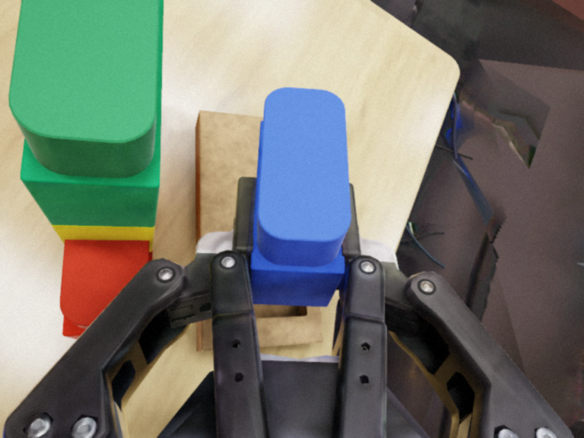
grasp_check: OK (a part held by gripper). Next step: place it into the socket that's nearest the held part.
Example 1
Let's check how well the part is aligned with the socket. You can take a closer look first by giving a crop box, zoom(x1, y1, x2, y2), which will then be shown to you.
zoom(170, 150, 410, 390)
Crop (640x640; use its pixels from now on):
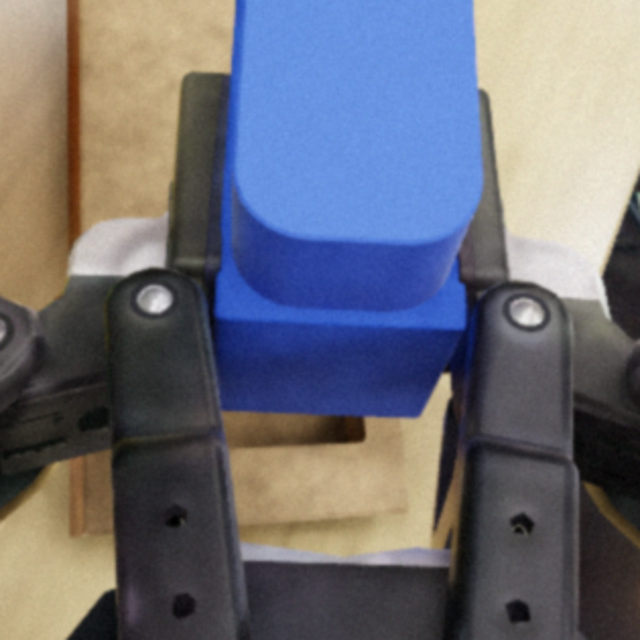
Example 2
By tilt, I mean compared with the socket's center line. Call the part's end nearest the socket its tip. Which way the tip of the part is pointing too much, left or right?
It points too much to the right.
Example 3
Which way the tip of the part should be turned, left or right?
It should be turned to the left.
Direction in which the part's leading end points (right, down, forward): [-0.08, 0.47, 0.88]
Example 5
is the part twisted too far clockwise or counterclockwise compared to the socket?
clockwise
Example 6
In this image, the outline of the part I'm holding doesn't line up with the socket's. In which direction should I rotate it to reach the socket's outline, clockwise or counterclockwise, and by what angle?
Counterclockwise, 7°.
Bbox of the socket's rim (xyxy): [178, 104, 366, 450]
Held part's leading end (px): (323, 228)
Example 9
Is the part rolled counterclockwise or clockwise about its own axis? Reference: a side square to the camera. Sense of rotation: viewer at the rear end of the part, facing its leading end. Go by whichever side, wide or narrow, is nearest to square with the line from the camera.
Counterclockwise
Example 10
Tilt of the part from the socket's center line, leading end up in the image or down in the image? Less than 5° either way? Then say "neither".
Down
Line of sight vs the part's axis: 26°
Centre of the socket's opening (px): (270, 270)
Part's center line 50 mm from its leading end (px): (352, 55)
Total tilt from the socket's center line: 18°
